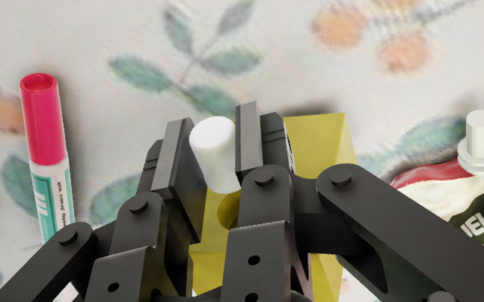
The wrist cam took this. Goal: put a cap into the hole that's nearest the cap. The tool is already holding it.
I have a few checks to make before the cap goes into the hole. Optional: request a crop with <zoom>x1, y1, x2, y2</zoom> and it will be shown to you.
<zoom>170, 100, 340, 270</zoom>
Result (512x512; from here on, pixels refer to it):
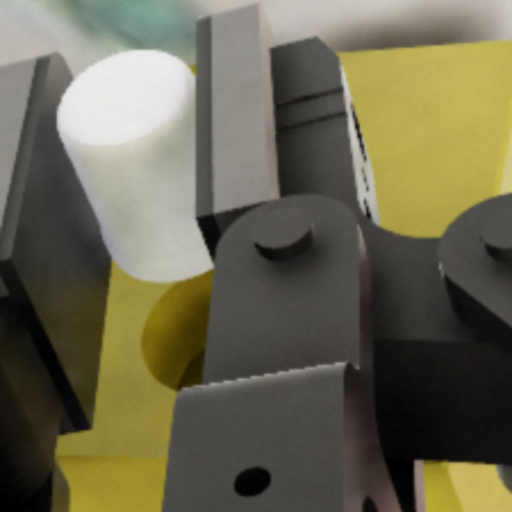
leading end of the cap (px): (181, 223)
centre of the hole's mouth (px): (227, 323)
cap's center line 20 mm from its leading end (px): (120, 92)
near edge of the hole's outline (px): (255, 384)
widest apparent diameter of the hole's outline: 182 px
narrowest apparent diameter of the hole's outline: 128 px
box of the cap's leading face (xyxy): [108, 167, 255, 283]
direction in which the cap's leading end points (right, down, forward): [0.28, 0.68, 0.67]
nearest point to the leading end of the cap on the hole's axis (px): (171, 204)
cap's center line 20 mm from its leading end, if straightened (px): (117, 86)
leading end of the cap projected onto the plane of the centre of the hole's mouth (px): (237, 343)
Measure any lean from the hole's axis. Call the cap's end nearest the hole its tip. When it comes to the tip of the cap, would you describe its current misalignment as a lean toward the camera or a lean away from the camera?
Away
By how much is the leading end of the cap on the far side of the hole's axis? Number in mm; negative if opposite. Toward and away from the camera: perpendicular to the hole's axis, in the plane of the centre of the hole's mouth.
-3.6
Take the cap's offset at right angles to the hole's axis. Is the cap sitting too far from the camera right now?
No
